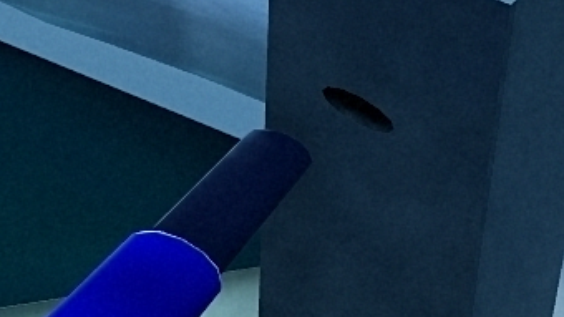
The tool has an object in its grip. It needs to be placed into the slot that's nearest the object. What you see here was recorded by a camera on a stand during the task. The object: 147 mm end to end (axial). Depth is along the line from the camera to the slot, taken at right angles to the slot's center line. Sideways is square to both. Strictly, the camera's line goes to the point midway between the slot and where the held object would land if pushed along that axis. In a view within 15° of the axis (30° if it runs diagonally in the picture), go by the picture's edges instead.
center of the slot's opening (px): (358, 109)
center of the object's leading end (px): (291, 135)
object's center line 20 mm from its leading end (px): (178, 259)
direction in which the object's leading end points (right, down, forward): [0.33, -0.46, 0.83]
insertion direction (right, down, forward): [0.41, -0.48, 0.78]
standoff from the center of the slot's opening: 10.2 mm
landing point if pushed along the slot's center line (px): (346, 80)
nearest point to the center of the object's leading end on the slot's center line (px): (303, 166)

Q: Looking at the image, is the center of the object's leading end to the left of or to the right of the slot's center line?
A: left

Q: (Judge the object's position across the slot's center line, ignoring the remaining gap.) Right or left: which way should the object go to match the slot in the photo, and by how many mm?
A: Right, 3.0 mm

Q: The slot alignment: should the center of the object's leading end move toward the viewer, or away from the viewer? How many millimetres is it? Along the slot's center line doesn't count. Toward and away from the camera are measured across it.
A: away, 2.1 mm

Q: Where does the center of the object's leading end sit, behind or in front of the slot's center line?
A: in front

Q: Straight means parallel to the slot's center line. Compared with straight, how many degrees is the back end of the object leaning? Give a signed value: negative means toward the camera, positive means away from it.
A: -5°

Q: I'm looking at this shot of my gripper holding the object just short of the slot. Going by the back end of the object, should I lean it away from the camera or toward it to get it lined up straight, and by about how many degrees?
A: Away from the camera, 5°

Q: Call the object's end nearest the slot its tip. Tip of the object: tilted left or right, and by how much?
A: Left by 2°

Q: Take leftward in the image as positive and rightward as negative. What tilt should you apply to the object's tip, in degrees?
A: -2°
